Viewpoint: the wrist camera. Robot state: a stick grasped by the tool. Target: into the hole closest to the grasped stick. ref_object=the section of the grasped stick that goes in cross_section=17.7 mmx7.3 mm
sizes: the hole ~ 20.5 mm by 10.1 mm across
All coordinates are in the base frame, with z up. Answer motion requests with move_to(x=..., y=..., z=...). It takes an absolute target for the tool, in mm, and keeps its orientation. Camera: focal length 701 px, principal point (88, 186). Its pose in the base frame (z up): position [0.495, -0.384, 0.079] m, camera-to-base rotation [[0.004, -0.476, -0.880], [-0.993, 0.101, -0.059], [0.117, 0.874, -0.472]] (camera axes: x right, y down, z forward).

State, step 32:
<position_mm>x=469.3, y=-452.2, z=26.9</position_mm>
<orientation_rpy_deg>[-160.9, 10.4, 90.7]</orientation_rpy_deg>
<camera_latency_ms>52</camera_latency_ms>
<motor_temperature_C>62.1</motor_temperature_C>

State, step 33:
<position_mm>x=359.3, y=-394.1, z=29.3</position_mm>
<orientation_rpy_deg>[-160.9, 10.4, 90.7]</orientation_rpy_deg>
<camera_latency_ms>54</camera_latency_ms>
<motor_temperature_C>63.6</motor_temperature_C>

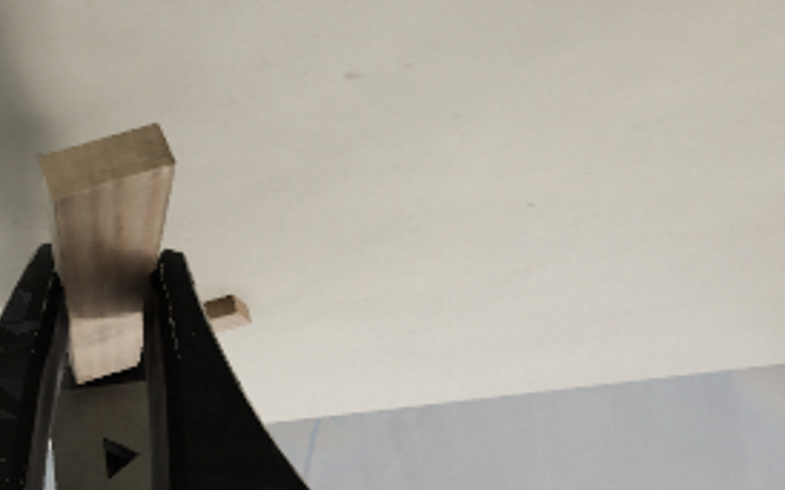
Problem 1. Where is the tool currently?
x=359.3, y=-394.1, z=29.3
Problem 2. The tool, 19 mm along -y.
move_to(x=359.3, y=-413.1, z=29.3)
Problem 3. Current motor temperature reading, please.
63.6 C
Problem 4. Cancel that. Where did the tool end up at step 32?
x=469.3, y=-452.2, z=26.9
